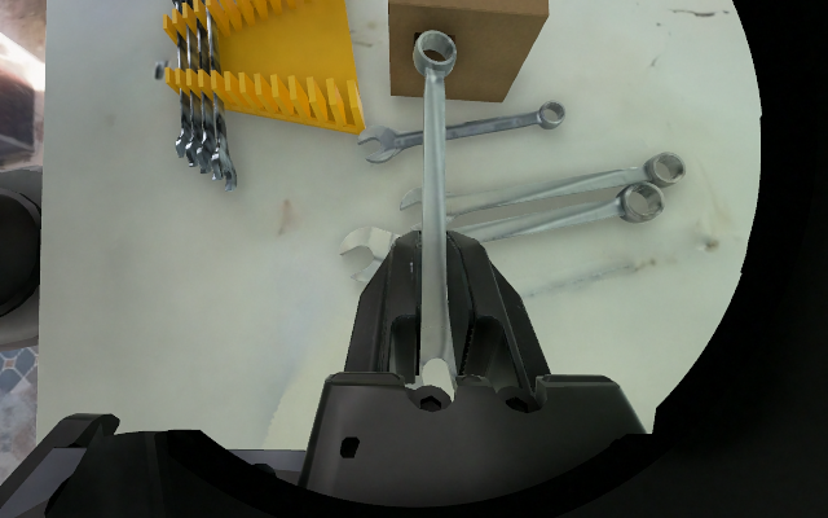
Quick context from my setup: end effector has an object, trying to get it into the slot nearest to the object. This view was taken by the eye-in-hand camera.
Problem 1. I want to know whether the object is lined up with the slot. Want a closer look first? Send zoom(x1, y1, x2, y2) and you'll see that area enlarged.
zoom(320, 0, 560, 240)
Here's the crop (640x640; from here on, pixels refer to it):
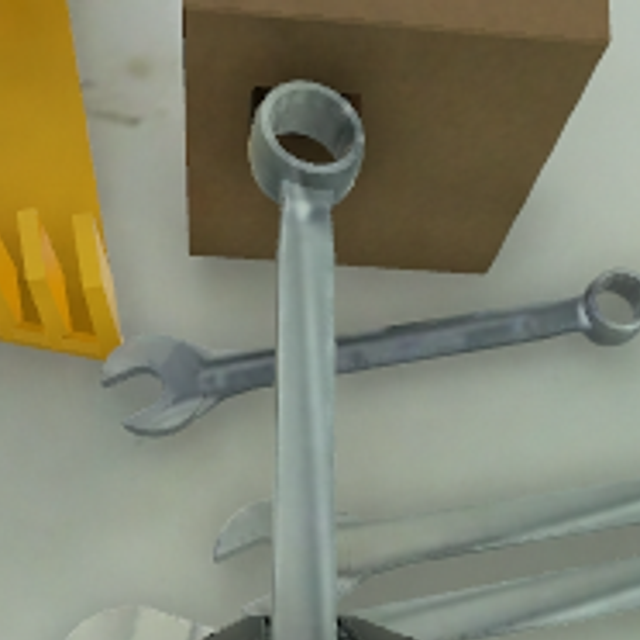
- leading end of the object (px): (306, 101)
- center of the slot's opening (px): (304, 114)
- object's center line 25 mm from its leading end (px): (305, 235)
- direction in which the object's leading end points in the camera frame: [0.02, -0.98, 0.20]
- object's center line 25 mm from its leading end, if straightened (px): (304, 240)
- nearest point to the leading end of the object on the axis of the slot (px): (304, 134)
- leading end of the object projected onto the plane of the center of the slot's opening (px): (306, 80)

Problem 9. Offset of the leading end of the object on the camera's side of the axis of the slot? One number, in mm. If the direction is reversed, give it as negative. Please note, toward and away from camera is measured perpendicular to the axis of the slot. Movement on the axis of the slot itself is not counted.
+6.2

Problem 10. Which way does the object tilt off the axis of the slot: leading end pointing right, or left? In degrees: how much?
0°

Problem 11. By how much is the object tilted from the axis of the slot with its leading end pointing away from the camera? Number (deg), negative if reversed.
+2

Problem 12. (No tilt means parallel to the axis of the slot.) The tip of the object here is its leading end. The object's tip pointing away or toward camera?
away

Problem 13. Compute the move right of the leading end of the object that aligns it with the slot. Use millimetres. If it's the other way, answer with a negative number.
-0.3

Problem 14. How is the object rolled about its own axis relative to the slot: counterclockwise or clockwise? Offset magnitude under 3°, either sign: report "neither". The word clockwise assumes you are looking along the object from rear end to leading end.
clockwise

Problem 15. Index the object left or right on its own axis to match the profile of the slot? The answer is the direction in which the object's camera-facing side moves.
left
